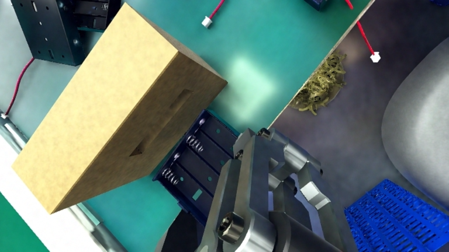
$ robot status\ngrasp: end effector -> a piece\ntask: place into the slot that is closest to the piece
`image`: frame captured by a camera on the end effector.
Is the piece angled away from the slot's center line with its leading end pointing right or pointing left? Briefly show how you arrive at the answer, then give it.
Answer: Leading end at (181, 144)
30 mm back along its center line: (212, 173)
If it were straight, that would be at (211, 174)
The difference has a component of 1.8 px right
At about 1.51 px/mm, that's 1.8 / 1.51 = 1.2 mm
Its back end leans asin(1.2 / 30) = 2° that way, so its leading end points left
Answer: Left
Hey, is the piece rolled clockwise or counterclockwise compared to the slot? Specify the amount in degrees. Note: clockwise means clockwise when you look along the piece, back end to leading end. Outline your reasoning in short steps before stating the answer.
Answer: Across its leading end, its midline runs from (157, 177) to (207, 108)
Matched to the slot, that would run from (156, 177) to (207, 108)
So it's rolled about 2° counterclockwise
Answer: 2° counterclockwise
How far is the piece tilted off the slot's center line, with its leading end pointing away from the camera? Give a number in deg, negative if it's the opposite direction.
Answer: +5
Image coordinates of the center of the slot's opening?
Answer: (161, 123)
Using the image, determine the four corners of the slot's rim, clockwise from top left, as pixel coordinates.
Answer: (184, 88), (193, 91), (141, 153), (128, 156)
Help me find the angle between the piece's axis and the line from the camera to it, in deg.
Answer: 71
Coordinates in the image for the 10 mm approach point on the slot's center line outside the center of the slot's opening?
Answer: (171, 133)
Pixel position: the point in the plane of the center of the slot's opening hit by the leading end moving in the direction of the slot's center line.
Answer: (161, 123)
